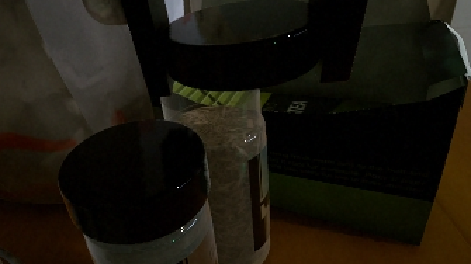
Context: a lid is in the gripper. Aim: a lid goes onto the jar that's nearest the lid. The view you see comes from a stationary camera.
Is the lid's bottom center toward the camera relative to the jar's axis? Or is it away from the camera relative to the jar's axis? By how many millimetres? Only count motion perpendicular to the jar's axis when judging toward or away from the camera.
Toward, 19.4 mm
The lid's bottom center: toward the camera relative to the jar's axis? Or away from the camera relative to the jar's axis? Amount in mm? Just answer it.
Toward, 19.4 mm
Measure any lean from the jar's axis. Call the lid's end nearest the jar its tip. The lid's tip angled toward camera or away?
away
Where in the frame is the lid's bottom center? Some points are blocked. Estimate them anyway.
(237, 58)
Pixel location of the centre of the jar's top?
(211, 121)
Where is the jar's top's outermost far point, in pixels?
(211, 100)
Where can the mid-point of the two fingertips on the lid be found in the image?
(238, 76)
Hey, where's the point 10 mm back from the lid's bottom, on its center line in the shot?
(235, 28)
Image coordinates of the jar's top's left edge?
(163, 125)
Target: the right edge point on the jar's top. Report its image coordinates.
(264, 116)
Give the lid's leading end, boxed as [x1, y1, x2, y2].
[167, 34, 319, 92]
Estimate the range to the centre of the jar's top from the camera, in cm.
13.6 cm
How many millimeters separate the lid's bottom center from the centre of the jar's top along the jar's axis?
32.7 mm
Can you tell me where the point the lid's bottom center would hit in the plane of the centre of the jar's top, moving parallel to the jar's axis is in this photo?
(243, 144)
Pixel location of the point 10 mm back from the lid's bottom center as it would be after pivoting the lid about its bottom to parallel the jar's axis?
(234, 27)
